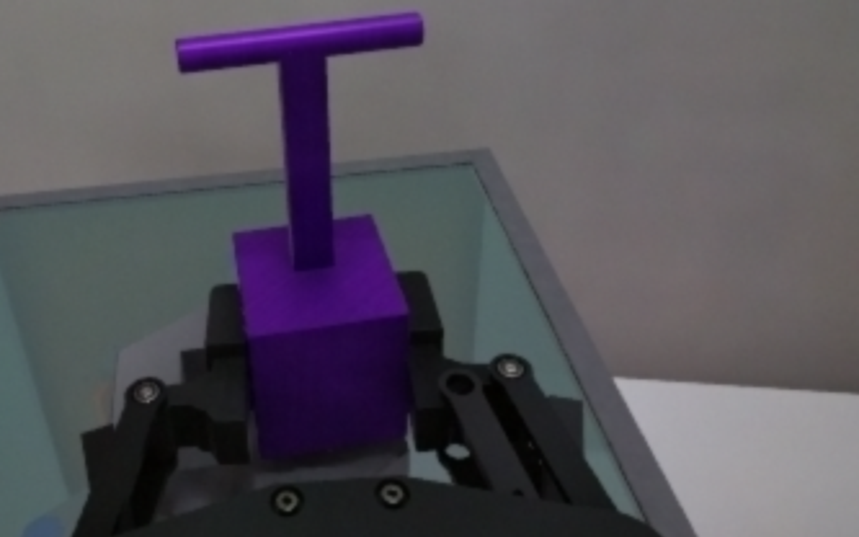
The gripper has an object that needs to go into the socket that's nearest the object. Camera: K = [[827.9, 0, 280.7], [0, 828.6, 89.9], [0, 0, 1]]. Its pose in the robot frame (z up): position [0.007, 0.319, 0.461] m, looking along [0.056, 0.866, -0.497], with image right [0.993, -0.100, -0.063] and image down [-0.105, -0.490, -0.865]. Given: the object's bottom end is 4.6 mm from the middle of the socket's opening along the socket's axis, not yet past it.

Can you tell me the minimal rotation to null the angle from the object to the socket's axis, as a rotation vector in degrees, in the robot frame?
[1, 0, 0]

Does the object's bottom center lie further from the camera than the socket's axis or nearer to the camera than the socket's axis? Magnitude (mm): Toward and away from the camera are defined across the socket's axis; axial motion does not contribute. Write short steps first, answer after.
Bottom at (321,390), socket at (251,396)
Gap along the axis ≈ 4.6 mm
Pushed straight in, it lands at (321,404)
Its miss has a component of 14.7 px nearer to the camera
Scale that way ≈ 3.73 px/mm
Offset = 14.7 / 3.73 = 3.9 mm
So: 3.9 mm nearer

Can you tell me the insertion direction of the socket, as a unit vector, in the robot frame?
[0.00, 0.00, -1.00]

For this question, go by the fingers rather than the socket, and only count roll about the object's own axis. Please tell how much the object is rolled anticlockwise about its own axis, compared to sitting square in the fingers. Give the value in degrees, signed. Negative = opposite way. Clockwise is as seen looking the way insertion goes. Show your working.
Across its bottom, its midline runs from (252,400) to (388,379)
Square in the fingers, that would run from (251,395) to (390,385)
So it's rolled about 6° anticlockwise
So: 6

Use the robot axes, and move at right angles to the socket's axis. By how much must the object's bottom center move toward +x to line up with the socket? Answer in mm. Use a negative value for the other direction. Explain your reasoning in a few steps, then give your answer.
Move to the right ≈ -15.3 mm, along [1.00, -0.03, 0.00]
Move further from the camera ≈ 4.0 mm, along [0.03, 1.00, 0.00]
x: -15.3 × 1.0 + 4.0 × 0.03 = -15.2 mm
So: -15.2

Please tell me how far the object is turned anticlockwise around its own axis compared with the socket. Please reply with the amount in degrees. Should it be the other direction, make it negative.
2

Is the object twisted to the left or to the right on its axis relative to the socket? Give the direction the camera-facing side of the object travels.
right

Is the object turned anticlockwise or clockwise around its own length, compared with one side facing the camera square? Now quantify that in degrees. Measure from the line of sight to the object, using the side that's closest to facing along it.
8 deg anticlockwise

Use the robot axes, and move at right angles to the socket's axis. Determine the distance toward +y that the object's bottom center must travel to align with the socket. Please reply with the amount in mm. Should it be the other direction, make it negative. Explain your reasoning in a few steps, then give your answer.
Move to the right ≈ -15.3 mm, along [1.00, -0.03, 0.00]
Move further from the camera ≈ 4.0 mm, along [0.03, 1.00, 0.00]
y: -15.3 × -0.03 + 4.0 × 1.0 = 4.5 mm
So: 4.5
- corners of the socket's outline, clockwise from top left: (180,350), (313,334), (333,449), (179,470)
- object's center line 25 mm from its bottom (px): (316,303)
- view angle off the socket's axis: 40 deg
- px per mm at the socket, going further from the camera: 3.7
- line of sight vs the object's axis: 41 deg
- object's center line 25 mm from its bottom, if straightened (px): (316,305)
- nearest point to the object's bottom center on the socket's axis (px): (249,382)
